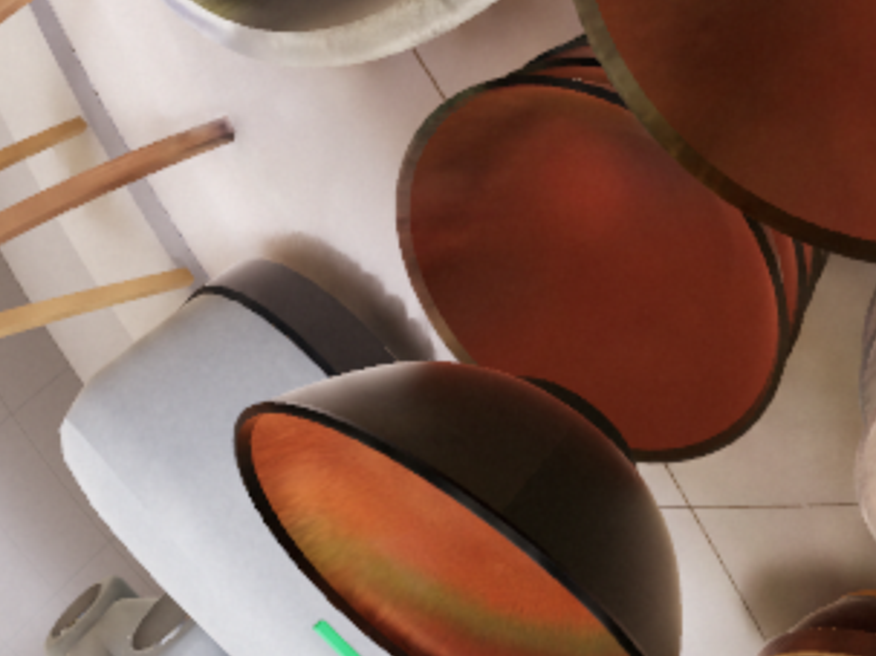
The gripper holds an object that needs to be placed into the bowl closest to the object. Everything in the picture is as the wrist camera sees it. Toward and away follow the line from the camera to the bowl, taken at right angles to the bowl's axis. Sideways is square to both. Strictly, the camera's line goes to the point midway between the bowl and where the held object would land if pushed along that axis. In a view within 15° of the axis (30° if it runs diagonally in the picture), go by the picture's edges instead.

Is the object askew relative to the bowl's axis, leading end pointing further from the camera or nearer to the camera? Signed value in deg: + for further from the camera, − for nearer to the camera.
1
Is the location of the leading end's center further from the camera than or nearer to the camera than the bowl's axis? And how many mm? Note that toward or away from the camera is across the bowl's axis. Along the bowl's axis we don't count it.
23 mm further
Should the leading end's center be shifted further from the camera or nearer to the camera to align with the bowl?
Nearer
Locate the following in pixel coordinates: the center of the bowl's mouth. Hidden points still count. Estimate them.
[565, 298]
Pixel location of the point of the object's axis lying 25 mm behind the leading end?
[508, 511]
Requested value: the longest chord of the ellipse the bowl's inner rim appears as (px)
430
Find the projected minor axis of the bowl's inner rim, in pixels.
306
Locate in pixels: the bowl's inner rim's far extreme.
[494, 394]
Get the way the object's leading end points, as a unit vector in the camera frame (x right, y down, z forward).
[0.52, -0.57, 0.64]
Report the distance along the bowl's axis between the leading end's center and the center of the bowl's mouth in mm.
23 mm
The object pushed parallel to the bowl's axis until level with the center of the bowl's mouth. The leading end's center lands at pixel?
[597, 397]
